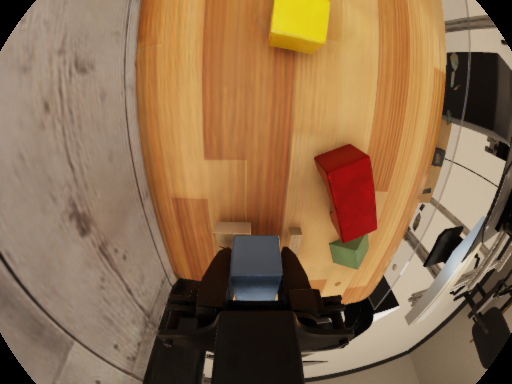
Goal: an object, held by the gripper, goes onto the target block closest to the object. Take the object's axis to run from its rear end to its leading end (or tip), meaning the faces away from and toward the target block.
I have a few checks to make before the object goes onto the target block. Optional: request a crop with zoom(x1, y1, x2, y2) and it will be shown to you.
zoom(160, 140, 350, 330)
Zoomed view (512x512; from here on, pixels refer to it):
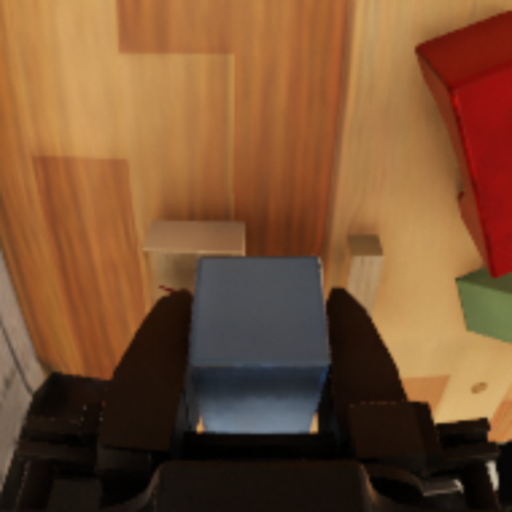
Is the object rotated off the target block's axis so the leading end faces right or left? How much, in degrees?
1° left
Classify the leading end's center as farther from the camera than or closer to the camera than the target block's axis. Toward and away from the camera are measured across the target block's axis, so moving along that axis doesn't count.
closer
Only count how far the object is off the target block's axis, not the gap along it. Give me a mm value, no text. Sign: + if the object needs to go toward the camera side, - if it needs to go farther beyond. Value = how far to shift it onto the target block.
-17.2
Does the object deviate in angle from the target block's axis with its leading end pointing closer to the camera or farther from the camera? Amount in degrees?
14° closer
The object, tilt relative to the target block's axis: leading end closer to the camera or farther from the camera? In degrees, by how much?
14° closer
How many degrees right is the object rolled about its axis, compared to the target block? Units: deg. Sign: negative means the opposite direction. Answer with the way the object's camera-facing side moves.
0
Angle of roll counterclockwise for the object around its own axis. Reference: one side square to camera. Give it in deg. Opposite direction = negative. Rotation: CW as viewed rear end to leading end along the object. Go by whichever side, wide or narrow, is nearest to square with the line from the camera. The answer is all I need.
0
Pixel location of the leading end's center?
[256, 316]
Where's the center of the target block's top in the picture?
[199, 326]
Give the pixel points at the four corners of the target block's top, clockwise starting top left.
[141, 250], [244, 252], [246, 384], [164, 381]
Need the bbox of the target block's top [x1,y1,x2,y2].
[141, 250, 246, 384]
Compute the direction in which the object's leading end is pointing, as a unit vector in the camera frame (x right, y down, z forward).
[0.00, -0.66, 0.75]
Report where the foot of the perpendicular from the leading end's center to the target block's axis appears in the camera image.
[196, 352]
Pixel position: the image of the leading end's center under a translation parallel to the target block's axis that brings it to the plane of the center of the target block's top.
[257, 290]
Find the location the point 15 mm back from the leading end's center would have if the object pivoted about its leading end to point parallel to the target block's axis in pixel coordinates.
[256, 357]
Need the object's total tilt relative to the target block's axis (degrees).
14
